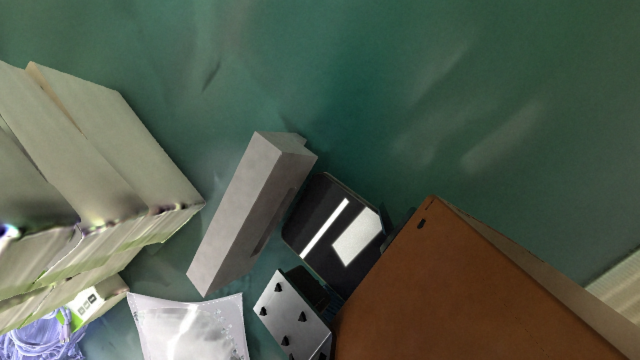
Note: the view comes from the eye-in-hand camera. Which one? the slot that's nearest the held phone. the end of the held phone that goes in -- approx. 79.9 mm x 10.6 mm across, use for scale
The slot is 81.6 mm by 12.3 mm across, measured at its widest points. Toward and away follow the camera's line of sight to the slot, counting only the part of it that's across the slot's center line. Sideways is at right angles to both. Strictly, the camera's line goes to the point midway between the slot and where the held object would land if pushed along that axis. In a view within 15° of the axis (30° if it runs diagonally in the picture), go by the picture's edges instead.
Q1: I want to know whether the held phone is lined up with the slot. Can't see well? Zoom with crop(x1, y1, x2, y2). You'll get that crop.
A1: crop(170, 70, 390, 290)
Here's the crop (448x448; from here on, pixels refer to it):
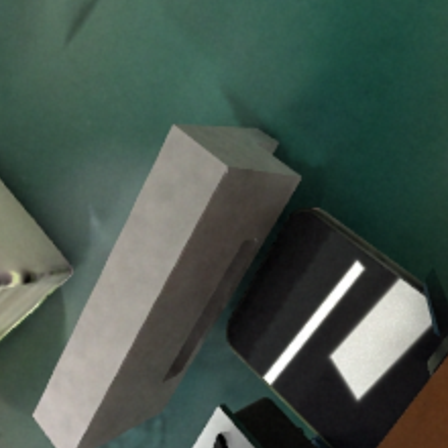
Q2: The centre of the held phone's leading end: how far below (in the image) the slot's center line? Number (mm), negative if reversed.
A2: -30.3
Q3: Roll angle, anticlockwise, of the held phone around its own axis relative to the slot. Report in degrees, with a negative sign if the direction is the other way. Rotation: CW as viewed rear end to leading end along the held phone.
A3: -1
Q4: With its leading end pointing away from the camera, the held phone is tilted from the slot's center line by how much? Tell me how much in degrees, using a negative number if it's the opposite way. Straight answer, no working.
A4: 3
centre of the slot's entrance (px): [209, 313]
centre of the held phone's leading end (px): [261, 269]
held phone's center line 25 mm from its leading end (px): [300, 303]
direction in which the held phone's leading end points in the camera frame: [-0.73, -0.56, 0.40]
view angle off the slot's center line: 68°
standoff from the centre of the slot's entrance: 2.9 mm
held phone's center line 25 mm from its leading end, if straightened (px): [301, 303]
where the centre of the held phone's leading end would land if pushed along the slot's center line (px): [257, 266]
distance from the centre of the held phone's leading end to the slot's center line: 30.6 mm
